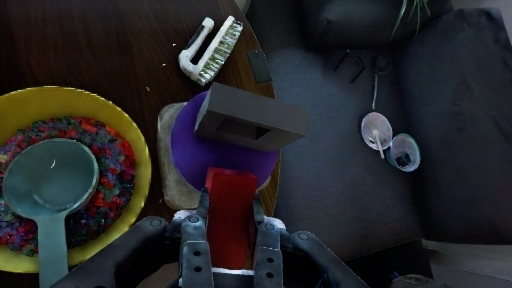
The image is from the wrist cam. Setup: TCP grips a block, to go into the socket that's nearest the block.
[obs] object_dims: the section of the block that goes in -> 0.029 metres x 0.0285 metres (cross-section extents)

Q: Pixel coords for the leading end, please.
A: (231, 172)

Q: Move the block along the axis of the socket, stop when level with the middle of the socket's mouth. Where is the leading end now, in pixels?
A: (239, 129)

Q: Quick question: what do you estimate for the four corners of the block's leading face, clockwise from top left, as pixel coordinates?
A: (208, 166), (247, 171), (258, 178), (213, 172)

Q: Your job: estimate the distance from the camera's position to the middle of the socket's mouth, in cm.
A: 20.7 cm

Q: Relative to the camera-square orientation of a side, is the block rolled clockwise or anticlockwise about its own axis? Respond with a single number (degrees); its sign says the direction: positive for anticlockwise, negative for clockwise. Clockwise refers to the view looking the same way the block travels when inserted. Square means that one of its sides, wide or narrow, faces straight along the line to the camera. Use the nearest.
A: -13

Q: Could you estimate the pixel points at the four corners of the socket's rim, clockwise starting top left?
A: (224, 117), (271, 129), (256, 140), (214, 130)

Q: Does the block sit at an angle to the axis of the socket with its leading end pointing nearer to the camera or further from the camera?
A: nearer

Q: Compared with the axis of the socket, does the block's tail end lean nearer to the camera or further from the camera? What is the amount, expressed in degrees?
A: further, 16°

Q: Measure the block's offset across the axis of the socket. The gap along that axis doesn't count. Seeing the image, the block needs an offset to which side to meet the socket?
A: The right

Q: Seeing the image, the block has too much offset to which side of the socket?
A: The left

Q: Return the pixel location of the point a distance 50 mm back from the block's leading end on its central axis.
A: (220, 244)

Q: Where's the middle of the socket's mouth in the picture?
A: (241, 130)

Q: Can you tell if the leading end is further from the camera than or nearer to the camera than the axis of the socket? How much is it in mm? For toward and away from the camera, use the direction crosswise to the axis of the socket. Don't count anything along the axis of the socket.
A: Hard to tell from this view: somewhere between 8.0 mm nearer and 2.0 mm further. A closer look or another angle would help.

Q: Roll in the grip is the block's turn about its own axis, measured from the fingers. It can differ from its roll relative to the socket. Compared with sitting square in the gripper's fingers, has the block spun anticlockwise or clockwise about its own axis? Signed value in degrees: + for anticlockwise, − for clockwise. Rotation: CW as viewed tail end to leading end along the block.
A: -9

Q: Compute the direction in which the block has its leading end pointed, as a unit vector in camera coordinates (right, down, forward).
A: [0.15, -0.99, -0.02]

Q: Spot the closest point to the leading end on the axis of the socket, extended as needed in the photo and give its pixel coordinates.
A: (234, 172)

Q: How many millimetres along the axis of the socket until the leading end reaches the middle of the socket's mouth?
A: 30.4 mm
